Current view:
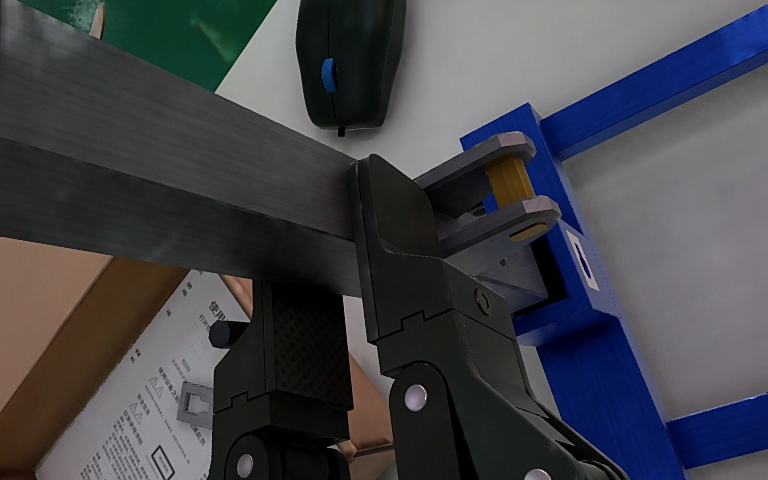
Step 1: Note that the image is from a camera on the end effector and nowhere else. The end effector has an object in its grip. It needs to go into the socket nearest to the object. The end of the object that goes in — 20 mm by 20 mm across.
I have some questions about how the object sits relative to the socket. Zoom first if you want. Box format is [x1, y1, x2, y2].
[420, 150, 630, 360]
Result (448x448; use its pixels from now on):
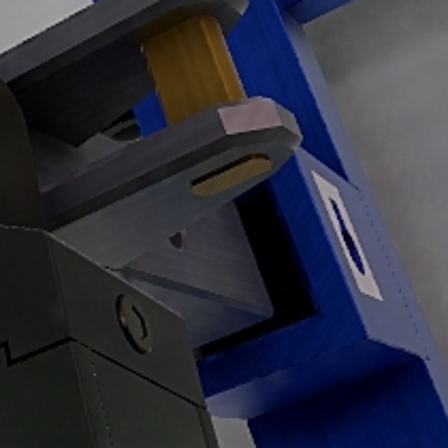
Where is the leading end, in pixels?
[193, 278]
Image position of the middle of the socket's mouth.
[226, 275]
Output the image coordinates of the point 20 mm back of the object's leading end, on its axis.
[135, 260]
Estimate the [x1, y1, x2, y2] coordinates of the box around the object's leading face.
[115, 190, 278, 365]
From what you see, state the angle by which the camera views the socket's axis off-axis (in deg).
19
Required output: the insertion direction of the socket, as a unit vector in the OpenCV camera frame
[0.50, 0.17, 0.85]
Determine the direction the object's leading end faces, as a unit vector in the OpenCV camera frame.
[0.55, 0.17, 0.82]
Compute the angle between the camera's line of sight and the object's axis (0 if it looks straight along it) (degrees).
24
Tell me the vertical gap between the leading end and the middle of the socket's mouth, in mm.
5
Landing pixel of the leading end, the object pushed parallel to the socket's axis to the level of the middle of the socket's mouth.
[203, 281]
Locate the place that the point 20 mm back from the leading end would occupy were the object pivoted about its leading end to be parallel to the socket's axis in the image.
[144, 261]
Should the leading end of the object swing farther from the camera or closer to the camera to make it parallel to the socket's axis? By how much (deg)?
4° farther
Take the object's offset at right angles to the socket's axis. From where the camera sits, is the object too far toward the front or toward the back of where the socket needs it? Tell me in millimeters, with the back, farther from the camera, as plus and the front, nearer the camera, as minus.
+3 mm
